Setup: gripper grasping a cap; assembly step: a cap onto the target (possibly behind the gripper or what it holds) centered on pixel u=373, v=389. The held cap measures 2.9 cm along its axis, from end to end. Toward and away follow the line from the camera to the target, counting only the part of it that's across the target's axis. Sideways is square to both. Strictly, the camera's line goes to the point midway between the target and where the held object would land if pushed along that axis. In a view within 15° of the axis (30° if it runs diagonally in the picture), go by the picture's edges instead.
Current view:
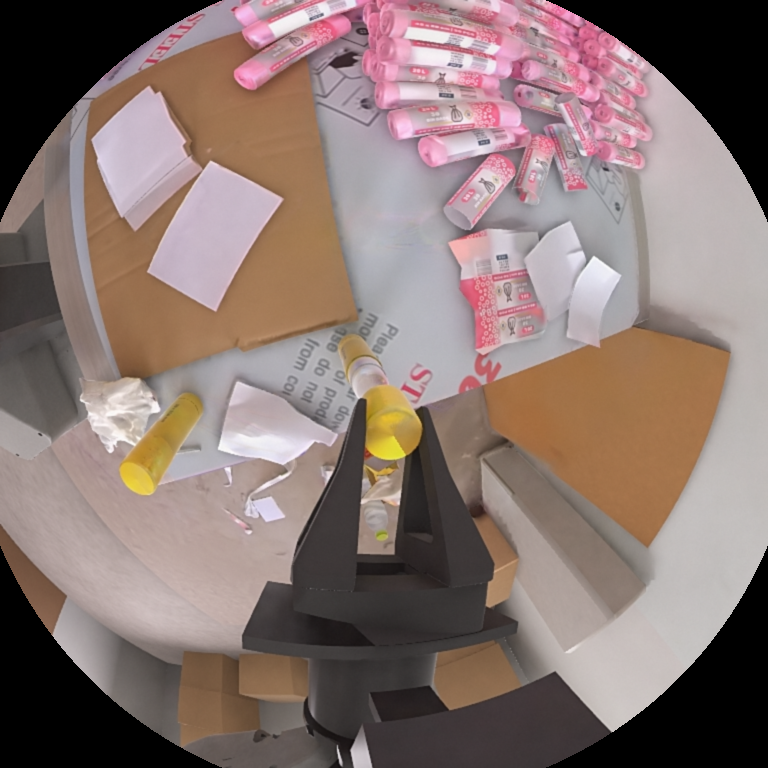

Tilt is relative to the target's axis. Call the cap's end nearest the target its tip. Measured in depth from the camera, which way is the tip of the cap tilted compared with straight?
Away from the camera
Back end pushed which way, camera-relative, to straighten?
Away from the camera.
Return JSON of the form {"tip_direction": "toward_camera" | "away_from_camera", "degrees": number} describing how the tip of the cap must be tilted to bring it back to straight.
{"tip_direction": "toward_camera", "degrees": 4}
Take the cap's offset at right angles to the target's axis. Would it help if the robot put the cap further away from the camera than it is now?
No
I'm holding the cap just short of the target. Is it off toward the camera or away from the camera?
It's off away from the camera.
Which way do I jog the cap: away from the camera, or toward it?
toward
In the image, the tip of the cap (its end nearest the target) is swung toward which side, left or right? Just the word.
right
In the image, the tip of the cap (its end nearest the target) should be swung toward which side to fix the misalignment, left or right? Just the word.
left
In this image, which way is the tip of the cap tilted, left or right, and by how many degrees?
Right, 3 degrees
